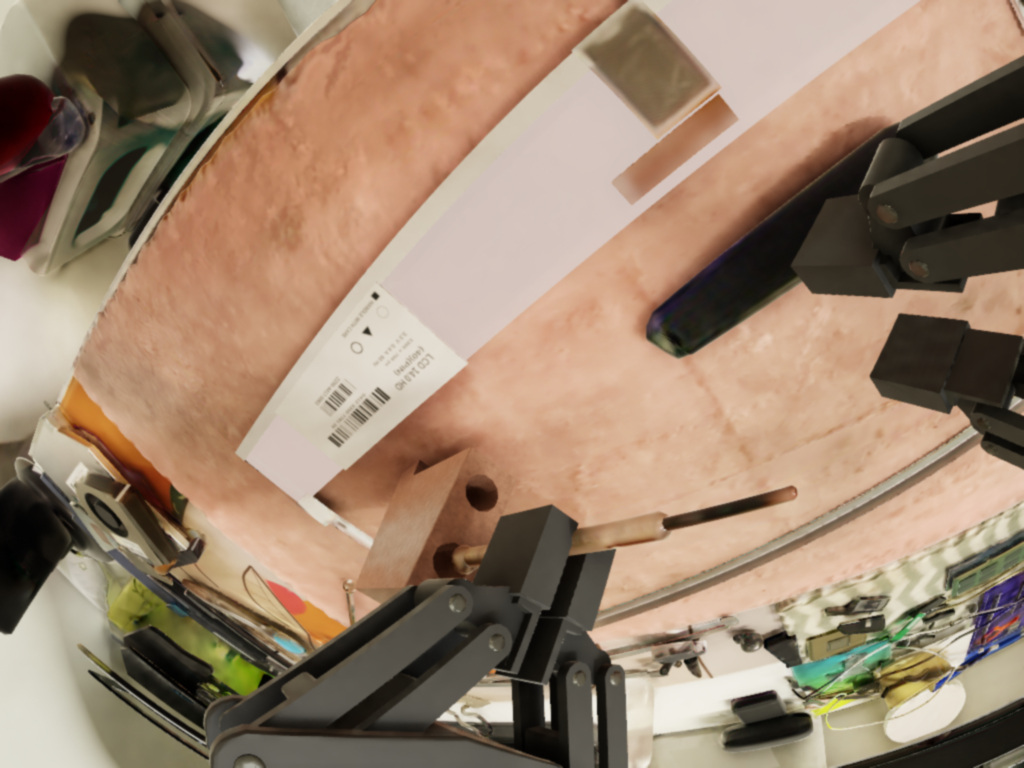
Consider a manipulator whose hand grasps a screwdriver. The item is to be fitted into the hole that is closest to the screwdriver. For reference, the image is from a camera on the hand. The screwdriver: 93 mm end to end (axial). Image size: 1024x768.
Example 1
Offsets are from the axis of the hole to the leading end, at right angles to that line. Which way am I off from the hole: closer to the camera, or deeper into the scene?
Deeper into the scene.
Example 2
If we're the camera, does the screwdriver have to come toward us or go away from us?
toward us
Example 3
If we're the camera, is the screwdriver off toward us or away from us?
away from us
